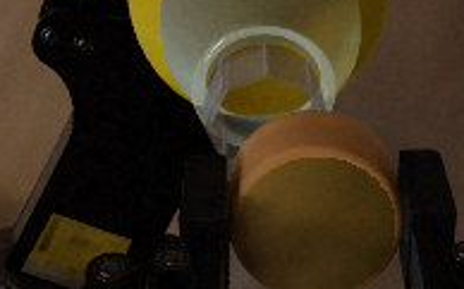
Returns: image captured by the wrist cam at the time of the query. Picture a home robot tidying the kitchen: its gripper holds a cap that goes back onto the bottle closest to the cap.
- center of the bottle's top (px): [266, 125]
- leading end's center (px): [312, 186]
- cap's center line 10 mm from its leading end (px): [314, 211]
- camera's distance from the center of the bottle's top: 22.1 cm
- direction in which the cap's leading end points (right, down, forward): [-0.02, -0.34, 0.94]
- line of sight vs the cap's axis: 27 degrees
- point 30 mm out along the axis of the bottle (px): [271, 214]
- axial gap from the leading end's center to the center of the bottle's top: 26.3 mm
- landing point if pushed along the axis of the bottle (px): [303, 110]
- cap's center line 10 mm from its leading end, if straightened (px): [316, 220]
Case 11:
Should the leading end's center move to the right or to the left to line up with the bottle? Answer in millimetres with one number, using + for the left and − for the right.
8.0
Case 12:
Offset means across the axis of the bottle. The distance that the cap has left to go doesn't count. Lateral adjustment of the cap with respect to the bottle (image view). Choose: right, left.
Left
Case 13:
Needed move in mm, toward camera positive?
-2.9 mm
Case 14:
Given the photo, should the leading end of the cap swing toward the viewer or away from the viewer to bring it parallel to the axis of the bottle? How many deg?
11 degrees toward
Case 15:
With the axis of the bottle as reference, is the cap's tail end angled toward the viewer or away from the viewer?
toward
